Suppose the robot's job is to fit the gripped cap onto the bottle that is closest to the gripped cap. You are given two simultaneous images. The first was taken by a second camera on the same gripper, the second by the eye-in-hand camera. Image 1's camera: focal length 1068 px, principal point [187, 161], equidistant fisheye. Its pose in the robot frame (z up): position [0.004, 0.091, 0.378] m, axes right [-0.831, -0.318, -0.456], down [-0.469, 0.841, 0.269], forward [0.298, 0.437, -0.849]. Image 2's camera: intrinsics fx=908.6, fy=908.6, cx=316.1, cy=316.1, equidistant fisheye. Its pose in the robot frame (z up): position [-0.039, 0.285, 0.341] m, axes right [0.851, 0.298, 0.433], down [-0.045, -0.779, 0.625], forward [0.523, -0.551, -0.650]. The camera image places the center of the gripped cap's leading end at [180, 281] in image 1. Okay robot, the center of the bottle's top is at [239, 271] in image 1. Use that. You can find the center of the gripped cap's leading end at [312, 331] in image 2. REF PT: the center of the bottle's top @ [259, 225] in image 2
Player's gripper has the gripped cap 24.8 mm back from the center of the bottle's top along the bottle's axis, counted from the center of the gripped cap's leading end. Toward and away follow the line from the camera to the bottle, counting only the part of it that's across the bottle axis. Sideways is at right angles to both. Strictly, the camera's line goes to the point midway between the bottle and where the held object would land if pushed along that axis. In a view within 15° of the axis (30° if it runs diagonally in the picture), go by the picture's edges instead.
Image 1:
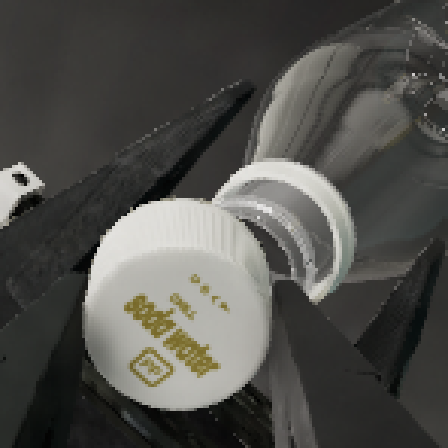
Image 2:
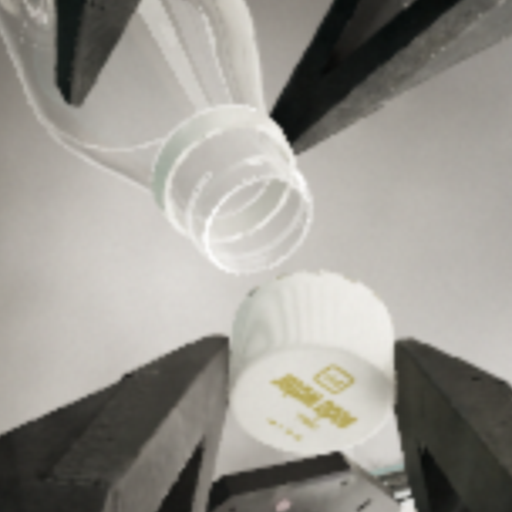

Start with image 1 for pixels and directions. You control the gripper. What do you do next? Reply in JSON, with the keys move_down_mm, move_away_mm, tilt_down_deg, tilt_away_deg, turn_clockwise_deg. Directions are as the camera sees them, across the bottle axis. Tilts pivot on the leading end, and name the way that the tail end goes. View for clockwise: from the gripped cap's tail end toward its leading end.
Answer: {"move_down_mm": 5.3, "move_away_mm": 5.7, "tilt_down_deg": -19, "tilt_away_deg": 18, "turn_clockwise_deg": 0}
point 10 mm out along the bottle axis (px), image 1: [216, 290]
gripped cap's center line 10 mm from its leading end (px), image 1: [178, 308]
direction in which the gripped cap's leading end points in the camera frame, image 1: [0.02, -0.33, 0.94]
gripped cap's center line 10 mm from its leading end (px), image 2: [311, 369]
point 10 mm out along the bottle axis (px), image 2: [279, 254]
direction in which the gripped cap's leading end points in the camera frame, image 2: [0.00, -0.68, 0.73]
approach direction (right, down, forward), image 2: [-0.43, -0.63, 0.65]
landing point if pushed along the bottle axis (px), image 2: [260, 255]
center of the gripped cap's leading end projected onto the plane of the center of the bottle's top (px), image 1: [241, 233]
